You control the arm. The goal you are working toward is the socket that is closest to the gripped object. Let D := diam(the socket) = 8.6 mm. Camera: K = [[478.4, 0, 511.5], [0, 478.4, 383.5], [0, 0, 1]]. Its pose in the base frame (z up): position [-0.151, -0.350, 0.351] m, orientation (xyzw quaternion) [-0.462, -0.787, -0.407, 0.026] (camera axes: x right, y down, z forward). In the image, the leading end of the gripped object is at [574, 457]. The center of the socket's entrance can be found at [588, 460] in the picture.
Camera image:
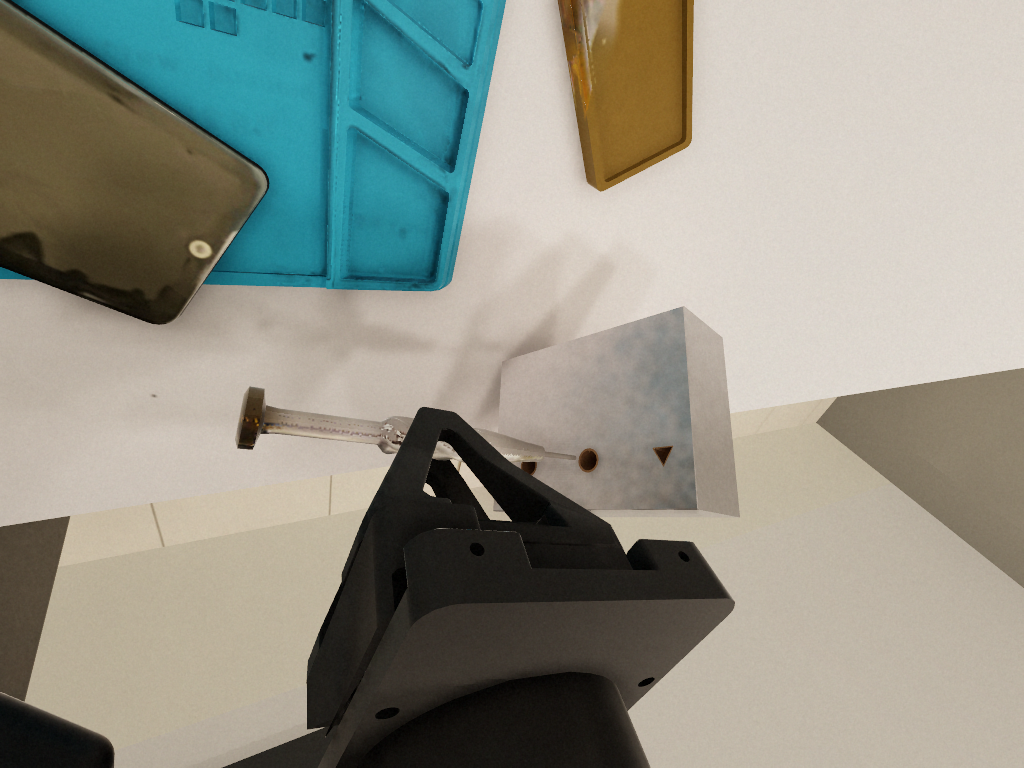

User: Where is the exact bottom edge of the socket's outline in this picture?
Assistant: [586, 470]
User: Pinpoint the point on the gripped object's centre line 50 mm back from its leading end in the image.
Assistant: [470, 445]
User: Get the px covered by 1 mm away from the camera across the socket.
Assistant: 1.9
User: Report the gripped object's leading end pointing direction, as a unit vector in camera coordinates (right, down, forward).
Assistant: [0.86, 0.17, 0.49]
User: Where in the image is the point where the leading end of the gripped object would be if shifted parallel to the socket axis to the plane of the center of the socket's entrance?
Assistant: [581, 459]
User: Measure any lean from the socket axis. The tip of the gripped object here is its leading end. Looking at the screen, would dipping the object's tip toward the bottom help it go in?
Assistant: Yes
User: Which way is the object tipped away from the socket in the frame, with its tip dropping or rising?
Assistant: rising
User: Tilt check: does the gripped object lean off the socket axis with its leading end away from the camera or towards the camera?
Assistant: Towards
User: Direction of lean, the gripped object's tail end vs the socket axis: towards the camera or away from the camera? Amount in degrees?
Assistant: Away, 14°
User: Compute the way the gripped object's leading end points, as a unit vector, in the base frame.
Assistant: [-0.20, 0.97, 0.14]
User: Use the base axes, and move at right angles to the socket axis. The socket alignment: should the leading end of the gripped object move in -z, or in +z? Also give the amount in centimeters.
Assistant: +z, 0.27 cm
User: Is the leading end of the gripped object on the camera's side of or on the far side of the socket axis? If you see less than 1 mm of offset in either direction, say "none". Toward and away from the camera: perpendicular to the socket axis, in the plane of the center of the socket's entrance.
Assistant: Far side
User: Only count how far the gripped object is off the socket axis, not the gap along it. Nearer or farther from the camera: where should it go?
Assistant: nearer
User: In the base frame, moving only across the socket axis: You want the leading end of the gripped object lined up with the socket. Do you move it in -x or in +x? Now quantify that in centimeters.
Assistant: -x, 0.23 cm
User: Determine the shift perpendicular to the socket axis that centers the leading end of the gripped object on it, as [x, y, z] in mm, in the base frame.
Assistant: [-2.3, 0.1, 2.7]
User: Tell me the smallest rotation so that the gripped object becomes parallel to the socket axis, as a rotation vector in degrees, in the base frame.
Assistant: [-8, 0, -13]
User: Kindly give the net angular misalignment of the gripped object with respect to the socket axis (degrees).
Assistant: 15°
